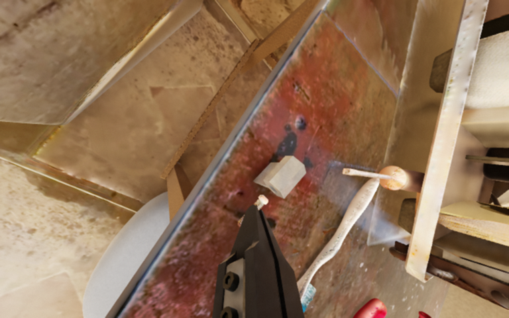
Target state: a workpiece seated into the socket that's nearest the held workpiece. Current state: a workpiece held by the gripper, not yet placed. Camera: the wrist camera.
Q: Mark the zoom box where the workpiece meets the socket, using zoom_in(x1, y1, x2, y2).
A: zoom_in(220, 160, 320, 260)
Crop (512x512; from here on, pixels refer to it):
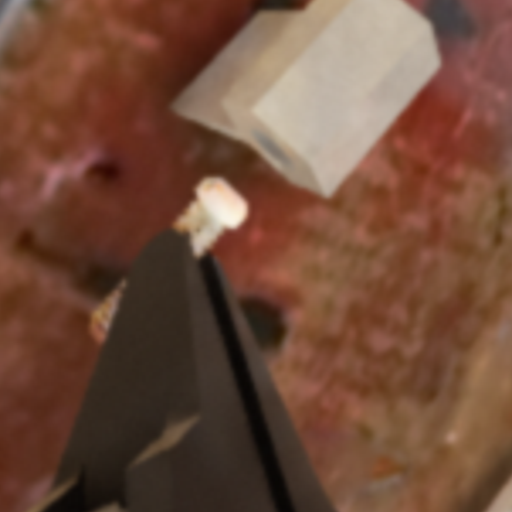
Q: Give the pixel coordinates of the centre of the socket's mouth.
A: (272, 148)
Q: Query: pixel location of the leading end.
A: (232, 189)
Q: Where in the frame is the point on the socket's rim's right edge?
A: (294, 169)
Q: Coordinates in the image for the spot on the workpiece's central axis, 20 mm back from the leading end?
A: (120, 315)
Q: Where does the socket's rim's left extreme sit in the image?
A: (250, 129)
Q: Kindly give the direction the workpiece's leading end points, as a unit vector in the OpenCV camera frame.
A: [0.67, -0.75, -0.01]
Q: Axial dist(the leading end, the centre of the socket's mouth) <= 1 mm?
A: No
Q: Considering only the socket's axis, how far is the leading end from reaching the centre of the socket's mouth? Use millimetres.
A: 7 mm
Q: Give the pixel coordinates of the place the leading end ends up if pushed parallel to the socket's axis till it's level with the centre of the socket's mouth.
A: (273, 143)
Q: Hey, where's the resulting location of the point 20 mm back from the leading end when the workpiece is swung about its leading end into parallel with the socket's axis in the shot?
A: (114, 322)
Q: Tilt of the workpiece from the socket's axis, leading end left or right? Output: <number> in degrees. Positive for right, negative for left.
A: 0
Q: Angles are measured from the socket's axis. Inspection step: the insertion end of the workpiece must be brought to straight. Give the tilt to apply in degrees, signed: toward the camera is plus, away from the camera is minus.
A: -16°
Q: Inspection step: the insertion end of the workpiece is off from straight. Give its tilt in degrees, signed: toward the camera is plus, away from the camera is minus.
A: 16°
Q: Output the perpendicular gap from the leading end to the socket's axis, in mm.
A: 3 mm
